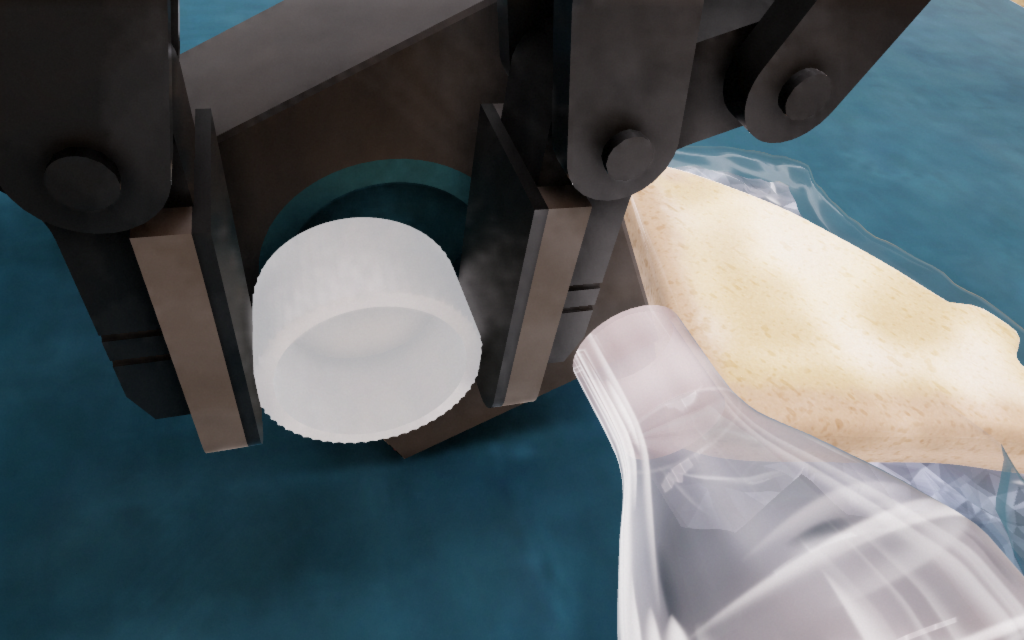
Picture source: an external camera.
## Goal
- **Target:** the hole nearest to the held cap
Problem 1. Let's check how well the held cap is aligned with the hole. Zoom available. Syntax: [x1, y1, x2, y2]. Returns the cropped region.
[80, 80, 610, 610]
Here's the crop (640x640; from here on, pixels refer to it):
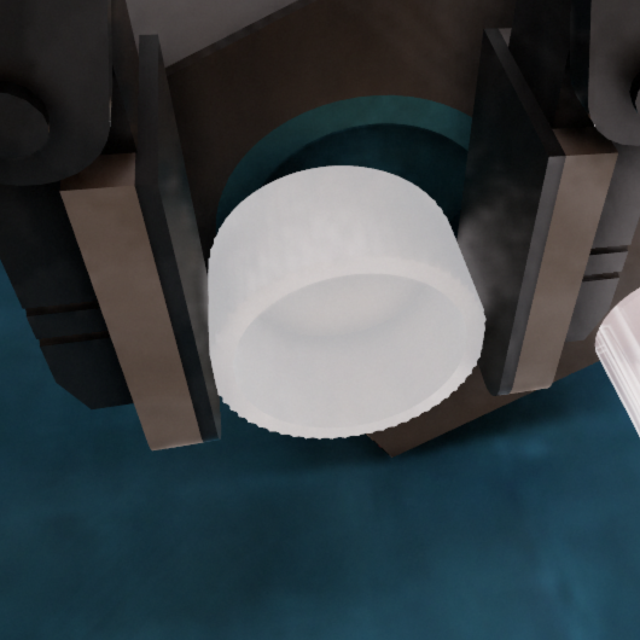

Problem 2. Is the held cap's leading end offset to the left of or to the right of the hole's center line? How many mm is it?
Left, 6 mm

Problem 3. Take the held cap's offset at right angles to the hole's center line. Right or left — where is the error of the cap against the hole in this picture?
Left

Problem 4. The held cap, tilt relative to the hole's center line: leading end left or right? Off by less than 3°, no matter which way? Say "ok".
ok

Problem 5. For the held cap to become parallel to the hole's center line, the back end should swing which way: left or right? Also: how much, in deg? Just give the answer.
0°

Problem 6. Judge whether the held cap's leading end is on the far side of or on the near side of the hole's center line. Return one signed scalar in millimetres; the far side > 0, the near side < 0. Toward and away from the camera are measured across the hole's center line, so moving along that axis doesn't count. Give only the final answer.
-3

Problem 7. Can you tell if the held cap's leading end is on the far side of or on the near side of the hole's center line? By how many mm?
Near side, 3 mm
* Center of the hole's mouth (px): (376, 226)
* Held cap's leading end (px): (335, 255)
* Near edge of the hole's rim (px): (355, 126)
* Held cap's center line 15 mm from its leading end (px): (351, 341)
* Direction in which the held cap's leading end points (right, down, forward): [-0.28, -0.70, 0.66]
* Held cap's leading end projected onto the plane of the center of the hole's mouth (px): (327, 220)
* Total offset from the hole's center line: 7 mm
